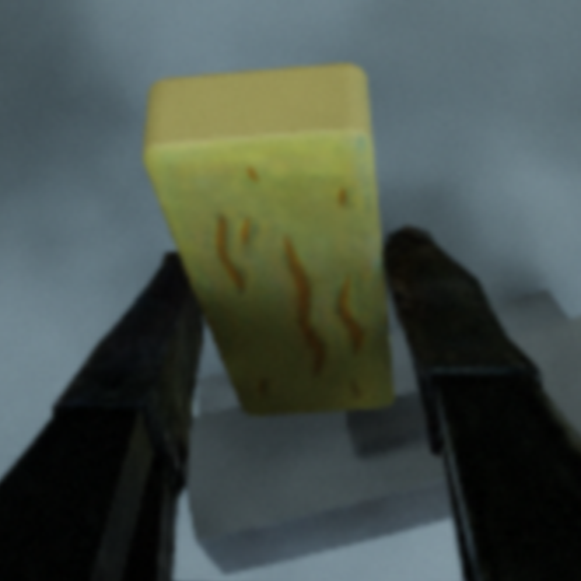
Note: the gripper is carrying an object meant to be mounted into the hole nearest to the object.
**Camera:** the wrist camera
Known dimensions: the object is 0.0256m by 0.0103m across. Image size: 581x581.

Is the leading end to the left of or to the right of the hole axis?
Left

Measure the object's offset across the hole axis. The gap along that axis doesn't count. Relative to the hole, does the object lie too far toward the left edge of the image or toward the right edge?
It lies too far toward the left edge.

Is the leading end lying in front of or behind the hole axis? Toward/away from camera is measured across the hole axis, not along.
In front

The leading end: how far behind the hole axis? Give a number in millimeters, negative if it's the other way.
-4.1

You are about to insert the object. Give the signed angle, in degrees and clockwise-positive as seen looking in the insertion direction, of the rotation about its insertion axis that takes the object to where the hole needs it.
-11°

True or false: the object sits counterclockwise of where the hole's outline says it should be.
False.

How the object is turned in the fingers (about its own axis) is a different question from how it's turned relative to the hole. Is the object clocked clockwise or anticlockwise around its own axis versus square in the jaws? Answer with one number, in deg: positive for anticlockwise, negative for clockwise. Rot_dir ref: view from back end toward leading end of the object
1

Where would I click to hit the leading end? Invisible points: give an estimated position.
x=318, y=386

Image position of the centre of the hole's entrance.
x=413, y=417

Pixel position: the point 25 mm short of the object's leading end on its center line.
x=302, y=318

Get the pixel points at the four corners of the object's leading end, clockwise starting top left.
x=246, y=363, x=389, y=354, x=393, y=408, x=246, y=418

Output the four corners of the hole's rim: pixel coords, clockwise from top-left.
x=342, y=409, x=468, y=376, x=484, y=425, x=356, y=459

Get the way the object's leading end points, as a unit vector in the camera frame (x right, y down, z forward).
[0.07, 0.60, 0.80]

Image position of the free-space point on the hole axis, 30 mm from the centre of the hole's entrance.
x=409, y=355

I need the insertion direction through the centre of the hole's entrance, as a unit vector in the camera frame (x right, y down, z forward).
[0.07, 0.59, 0.80]

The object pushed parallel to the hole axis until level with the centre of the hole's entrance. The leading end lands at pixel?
x=334, y=449

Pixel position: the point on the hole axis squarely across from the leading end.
x=409, y=350
